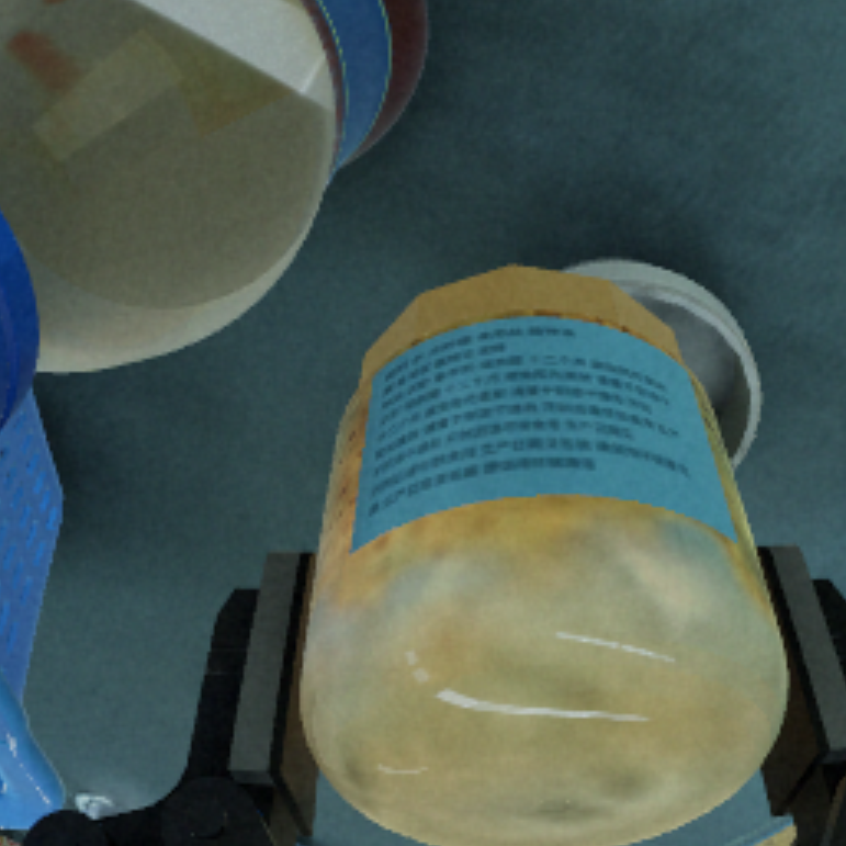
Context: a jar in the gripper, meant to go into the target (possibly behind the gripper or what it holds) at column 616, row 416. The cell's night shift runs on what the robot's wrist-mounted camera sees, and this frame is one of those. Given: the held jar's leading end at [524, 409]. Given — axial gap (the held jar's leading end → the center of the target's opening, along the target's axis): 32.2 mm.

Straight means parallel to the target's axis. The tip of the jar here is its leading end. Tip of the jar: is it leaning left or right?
Left.
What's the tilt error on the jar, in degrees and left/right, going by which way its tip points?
3° left
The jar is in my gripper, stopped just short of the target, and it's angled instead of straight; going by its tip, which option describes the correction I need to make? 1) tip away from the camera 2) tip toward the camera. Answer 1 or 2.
1
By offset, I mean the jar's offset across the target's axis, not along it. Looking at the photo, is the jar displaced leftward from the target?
Yes
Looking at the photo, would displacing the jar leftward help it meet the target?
No
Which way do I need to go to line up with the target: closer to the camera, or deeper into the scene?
Deeper into the scene.
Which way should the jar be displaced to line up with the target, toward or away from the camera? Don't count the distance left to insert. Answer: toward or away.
away
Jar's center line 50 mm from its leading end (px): [540, 634]
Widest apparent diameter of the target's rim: 269 px
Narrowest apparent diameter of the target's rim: 221 px
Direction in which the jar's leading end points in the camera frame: [-0.07, -0.68, 0.73]
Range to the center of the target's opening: 19.6 cm
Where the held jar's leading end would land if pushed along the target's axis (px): [527, 327]
